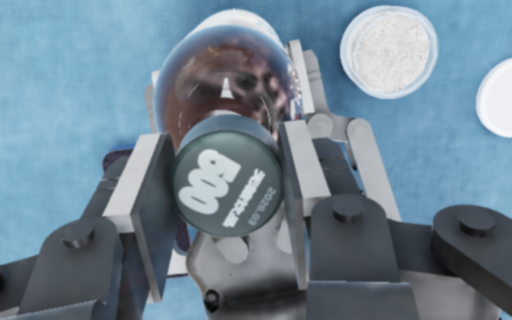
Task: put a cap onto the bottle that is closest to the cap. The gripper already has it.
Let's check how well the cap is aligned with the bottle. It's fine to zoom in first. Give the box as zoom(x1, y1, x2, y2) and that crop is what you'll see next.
zoom(100, 30, 330, 260)
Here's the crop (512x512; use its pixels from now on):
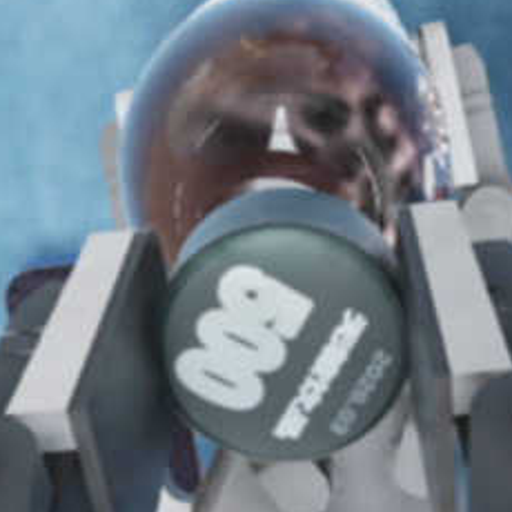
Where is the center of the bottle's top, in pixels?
(271, 259)
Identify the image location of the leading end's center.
(287, 299)
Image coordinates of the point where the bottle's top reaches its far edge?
(261, 336)
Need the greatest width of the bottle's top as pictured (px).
168
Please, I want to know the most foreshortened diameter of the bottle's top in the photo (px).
157
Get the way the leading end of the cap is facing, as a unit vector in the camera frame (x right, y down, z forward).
[-0.02, -0.35, 0.94]
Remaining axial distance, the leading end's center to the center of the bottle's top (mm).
23.2 mm
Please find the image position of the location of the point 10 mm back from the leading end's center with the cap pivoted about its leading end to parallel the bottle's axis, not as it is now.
(284, 332)
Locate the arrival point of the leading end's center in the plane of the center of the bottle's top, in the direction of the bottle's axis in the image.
(293, 239)
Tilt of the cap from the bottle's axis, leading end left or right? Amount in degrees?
0°
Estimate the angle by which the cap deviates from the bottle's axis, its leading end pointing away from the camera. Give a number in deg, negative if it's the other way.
0
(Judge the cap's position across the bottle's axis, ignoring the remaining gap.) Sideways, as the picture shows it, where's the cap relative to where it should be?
Too far right
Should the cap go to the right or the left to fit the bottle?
It should go to the left.
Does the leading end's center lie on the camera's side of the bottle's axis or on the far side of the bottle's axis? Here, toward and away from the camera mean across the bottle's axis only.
camera's side
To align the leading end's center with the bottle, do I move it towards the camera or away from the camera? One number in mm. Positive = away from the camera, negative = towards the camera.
3.5
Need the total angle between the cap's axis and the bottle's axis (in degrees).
0
